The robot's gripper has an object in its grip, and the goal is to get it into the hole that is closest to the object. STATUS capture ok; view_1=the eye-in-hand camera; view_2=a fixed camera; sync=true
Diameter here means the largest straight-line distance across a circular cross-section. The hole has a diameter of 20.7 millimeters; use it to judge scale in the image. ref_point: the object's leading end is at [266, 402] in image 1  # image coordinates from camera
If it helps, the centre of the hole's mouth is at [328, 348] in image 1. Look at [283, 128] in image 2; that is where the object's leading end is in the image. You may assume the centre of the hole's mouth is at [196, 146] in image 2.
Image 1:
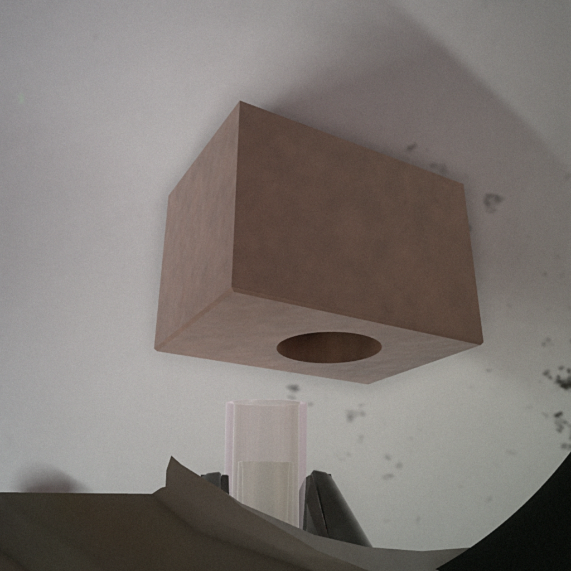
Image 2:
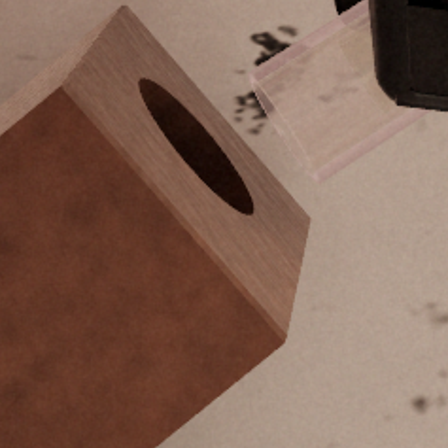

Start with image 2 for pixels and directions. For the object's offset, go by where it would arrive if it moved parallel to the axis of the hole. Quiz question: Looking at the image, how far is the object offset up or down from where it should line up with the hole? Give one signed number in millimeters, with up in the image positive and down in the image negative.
-4.8 mm

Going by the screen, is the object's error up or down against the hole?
The error is down on the screen.

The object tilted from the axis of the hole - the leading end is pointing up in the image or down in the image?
up

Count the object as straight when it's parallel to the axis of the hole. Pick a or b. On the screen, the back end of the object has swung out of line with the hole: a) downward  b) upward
a

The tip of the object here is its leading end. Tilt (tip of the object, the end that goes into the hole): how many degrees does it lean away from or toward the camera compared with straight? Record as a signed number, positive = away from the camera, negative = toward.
-5°

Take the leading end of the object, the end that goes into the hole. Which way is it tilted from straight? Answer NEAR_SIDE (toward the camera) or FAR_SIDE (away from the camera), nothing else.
NEAR_SIDE

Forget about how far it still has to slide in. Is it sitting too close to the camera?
Yes
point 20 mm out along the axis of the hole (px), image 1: [331, 452]
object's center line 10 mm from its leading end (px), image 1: [265, 458]
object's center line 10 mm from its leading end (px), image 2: [357, 81]
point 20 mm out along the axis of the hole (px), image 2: [326, 40]
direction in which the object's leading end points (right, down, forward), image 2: [-0.84, 0.54, -0.01]
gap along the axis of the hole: 1.14 cm
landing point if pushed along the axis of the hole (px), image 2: [206, 191]
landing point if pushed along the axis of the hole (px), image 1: [267, 343]

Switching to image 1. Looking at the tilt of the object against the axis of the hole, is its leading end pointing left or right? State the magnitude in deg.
0°

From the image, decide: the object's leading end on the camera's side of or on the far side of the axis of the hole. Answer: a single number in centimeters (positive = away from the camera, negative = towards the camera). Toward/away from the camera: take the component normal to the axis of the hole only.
-0.31

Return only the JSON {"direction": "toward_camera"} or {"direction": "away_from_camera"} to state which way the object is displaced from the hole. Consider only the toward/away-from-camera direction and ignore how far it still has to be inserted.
{"direction": "toward_camera"}
